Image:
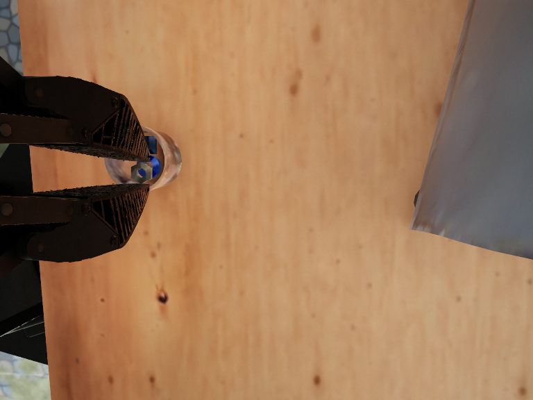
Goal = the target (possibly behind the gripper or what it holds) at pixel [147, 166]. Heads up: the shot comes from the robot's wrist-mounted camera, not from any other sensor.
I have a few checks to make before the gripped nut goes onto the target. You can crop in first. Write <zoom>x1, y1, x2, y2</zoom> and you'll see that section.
<zoom>110, 130, 210, 230</zoom>
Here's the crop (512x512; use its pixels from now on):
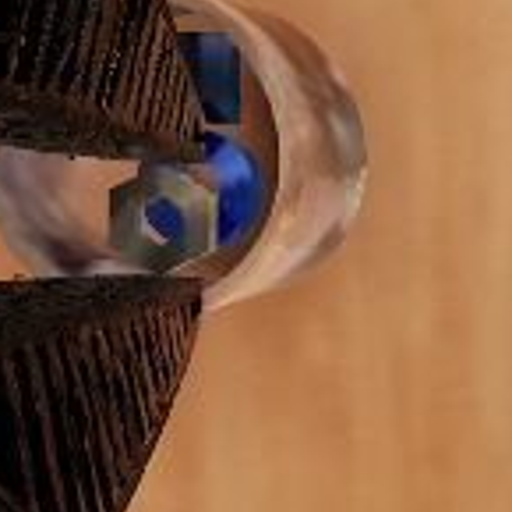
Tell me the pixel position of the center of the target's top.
[192, 187]
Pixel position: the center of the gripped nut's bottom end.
[167, 219]
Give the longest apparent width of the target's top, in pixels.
121
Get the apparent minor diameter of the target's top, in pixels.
112
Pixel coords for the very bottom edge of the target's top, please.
[192, 247]
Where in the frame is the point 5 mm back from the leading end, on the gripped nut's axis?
[159, 219]
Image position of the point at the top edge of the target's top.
[191, 126]
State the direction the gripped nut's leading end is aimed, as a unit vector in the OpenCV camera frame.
[-0.19, -0.08, 0.98]
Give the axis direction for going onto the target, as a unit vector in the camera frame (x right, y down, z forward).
[0.12, -0.08, 0.99]
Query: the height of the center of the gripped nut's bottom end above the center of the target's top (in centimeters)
2.30
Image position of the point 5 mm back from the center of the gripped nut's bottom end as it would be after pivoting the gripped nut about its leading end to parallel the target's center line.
[146, 219]
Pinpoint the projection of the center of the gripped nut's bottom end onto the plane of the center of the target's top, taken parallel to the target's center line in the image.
[253, 220]
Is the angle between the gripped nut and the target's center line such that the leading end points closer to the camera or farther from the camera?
farther
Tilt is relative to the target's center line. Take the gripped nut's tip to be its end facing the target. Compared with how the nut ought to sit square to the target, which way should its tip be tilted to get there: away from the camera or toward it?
Toward it
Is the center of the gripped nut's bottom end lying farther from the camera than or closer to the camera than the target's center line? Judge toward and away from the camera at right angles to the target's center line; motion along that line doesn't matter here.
closer
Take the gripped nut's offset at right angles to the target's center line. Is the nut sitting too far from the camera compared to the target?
No
